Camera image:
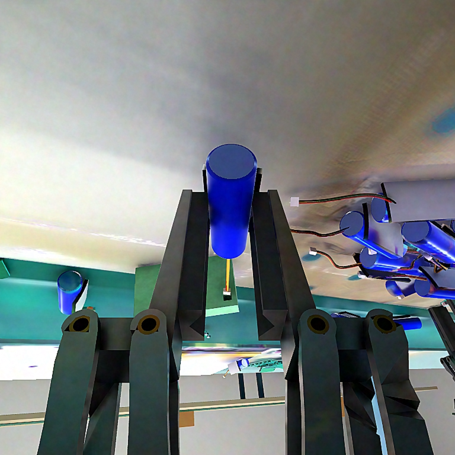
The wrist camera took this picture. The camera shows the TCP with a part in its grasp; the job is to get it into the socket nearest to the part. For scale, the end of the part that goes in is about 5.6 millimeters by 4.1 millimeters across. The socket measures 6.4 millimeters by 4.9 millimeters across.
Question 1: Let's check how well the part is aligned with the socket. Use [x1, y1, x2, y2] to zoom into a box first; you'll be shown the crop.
[160, 240, 260, 340]
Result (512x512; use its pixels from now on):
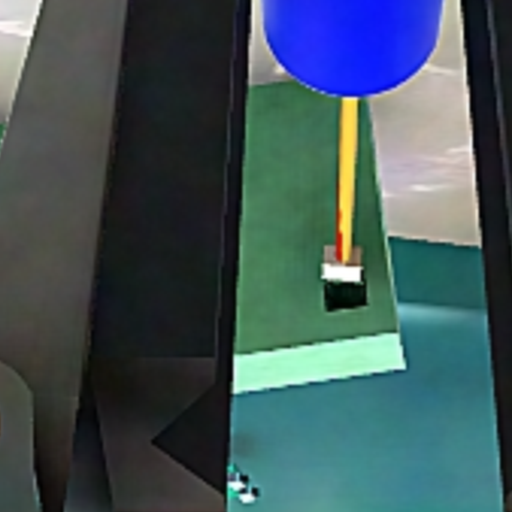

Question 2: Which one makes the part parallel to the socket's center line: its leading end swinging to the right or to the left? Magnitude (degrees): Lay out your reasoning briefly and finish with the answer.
Leading end at (342, 269)
50 mm back along its center line: (346, 137)
If it were straight, that would be at (301, 131)
The difference has a component of 41.3 px to the right
At about 8.07 px/mm, that's 41.3 / 8.07 = 5.1 mm
Its tail end leans asin(5.1 / 50) = 6° that way, so its leading end points to the left
Answer: Right, 6 degrees

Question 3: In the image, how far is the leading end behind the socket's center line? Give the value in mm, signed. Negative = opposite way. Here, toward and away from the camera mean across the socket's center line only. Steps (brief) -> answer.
Leading end at (342, 269), socket at (345, 293)
Gap along the axis ≈ 2.4 mm
Pushed straight in, it lands at (343, 274)
Its miss has a component of 18.7 px away from the viewer
Scale that way ≈ 6.33 px/mm
Offset = 18.7 / 6.33 = 3.0 mm
Answer: +3.0

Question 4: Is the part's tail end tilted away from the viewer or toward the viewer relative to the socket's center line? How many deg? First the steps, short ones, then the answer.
Leading end at (342, 269)
50 mm back along its center line: (346, 137)
If it were straight, that would be at (301, 131)
The difference has a component of 17.3 px toward the viewer
At about 7.34 px/mm, that's 17.3 / 7.34 = 2.4 mm
Its tail end leans asin(2.4 / 50) = 3° that way, so its leading end points away from the viewer
Answer: Toward, 3 degrees

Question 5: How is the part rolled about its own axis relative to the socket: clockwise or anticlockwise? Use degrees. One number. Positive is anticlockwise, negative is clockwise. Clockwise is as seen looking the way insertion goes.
-10

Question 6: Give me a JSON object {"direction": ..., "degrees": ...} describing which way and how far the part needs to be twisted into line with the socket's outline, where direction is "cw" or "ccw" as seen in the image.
{"direction": "ccw", "degrees": 10}

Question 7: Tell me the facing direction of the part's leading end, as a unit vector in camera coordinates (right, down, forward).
[-0.01, 0.51, 0.86]

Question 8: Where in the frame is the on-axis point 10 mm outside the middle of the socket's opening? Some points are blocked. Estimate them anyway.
(338, 270)

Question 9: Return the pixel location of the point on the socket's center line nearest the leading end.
(343, 288)
